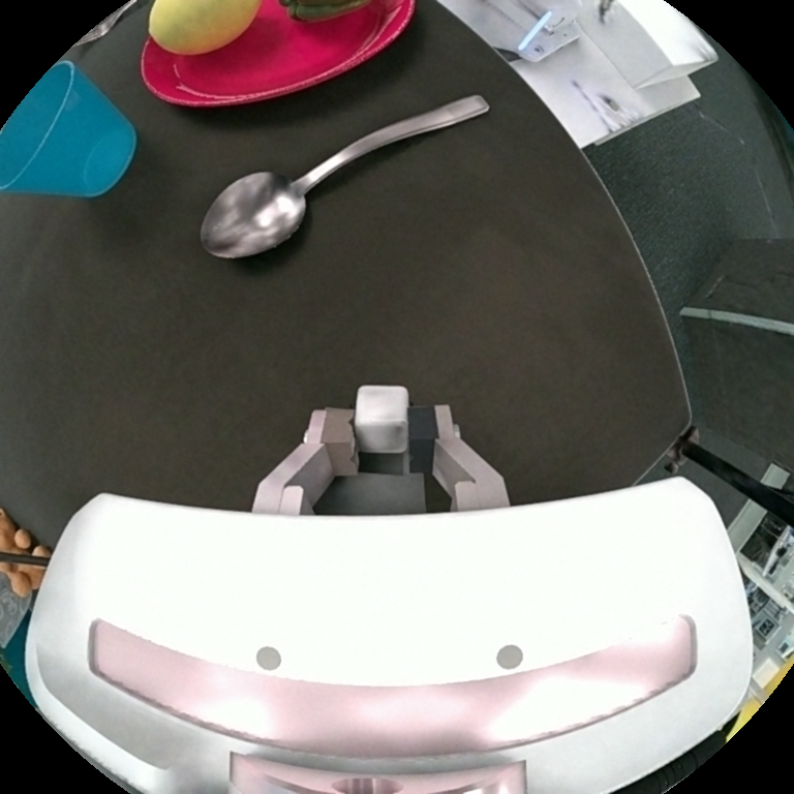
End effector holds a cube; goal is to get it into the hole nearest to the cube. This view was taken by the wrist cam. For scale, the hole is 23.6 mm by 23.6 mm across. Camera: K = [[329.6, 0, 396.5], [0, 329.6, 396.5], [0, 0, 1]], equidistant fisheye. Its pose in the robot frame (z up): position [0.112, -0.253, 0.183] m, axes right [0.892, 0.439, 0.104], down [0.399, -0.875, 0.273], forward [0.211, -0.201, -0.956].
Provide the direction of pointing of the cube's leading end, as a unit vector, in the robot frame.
[0.40, -0.78, -0.49]
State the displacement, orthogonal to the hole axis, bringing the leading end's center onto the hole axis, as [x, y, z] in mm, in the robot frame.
[0.2, -0.8, 1.4]
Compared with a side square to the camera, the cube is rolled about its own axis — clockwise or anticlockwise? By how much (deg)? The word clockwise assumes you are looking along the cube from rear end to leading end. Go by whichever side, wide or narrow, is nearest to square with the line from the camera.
Clockwise, 1 degree
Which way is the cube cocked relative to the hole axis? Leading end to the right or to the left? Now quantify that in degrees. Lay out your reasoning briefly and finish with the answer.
Leading end at (382, 435)
10 mm back along its center line: (382, 418)
If it were straight, that would be at (386, 419)
The difference has a component of 3.9 px to the left
At about 2.73 px/mm, that's 3.9 / 2.73 = 1.4 mm
Its rear end leans asin(1.4 / 10) = 8° that way, so its leading end points to the right
Answer: Right, 8 degrees
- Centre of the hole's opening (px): (379, 448)
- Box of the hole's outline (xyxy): [348, 422, 409, 476]
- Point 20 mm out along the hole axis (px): (387, 417)
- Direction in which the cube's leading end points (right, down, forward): [-0.04, 0.71, 0.71]
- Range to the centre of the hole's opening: 13.4 cm
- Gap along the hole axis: 7.3 mm
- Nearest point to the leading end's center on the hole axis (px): (382, 438)
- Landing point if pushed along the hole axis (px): (379, 445)
